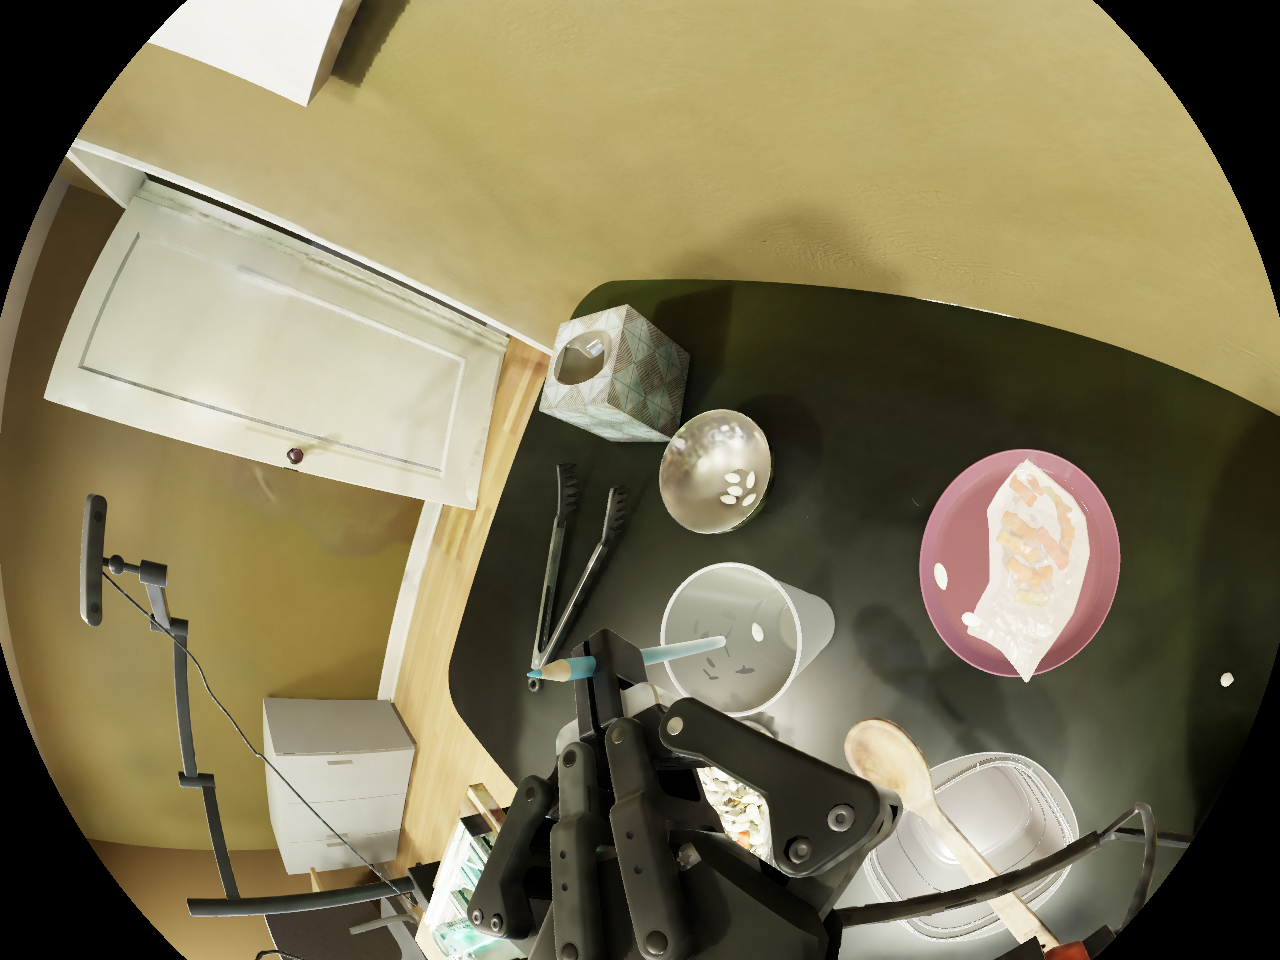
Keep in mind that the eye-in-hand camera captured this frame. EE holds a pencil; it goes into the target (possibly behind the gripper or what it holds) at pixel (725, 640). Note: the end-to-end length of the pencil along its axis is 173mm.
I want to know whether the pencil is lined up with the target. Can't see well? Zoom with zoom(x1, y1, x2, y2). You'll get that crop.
zoom(610, 480, 870, 740)
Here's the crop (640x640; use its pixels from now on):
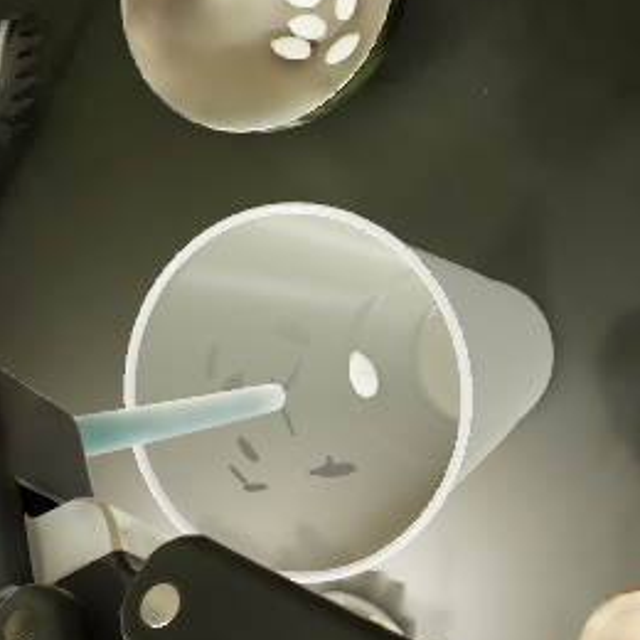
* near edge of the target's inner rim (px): [459, 360]
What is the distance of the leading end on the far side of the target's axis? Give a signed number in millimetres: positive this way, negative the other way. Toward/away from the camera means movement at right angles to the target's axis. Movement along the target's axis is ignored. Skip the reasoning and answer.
0.1
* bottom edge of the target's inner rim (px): [312, 575]
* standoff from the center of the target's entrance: 5.5 mm
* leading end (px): [273, 396]
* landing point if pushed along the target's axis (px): [283, 395]
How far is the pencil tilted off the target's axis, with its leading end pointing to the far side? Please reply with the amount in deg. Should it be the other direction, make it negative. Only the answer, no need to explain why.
11
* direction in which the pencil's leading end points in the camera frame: [0.46, 0.26, 0.85]
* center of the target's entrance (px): [283, 395]
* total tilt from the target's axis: 11°
